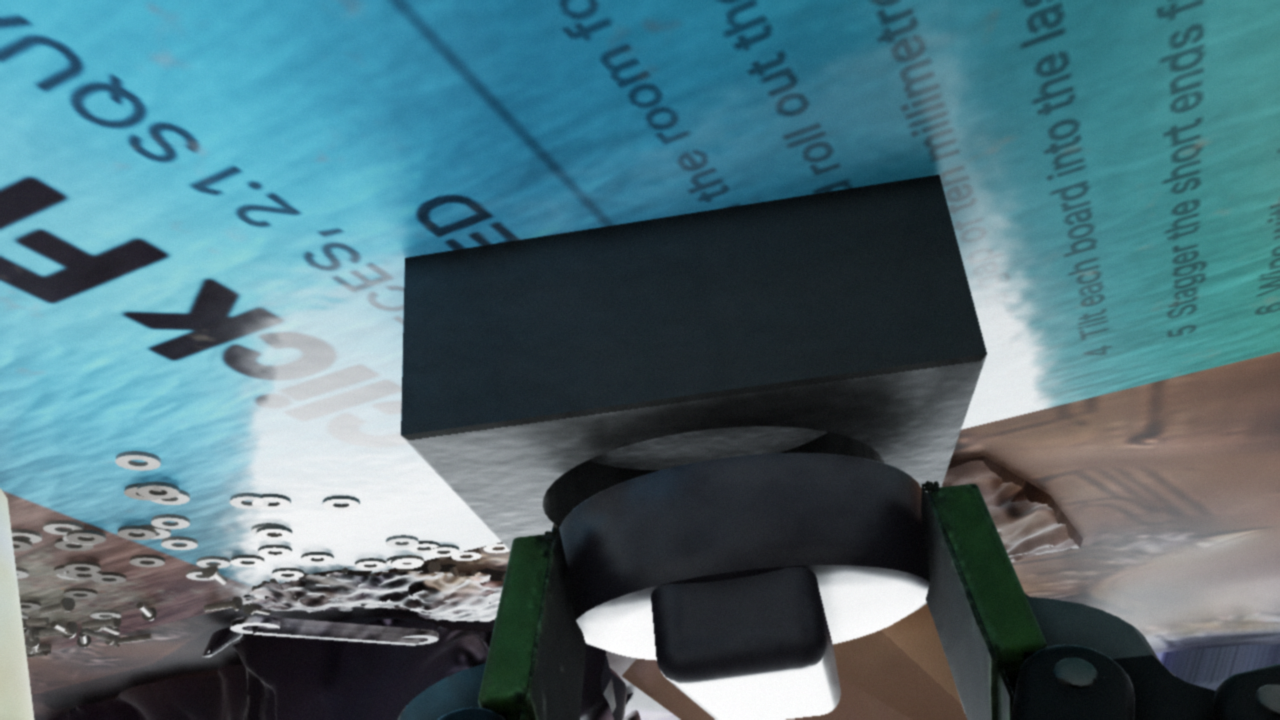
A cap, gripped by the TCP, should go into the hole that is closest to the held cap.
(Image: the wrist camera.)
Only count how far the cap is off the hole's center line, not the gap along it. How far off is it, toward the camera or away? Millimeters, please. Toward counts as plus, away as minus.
+10.6 mm
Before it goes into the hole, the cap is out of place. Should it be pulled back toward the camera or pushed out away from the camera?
Pushed out
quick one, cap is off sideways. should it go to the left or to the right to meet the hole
to the left
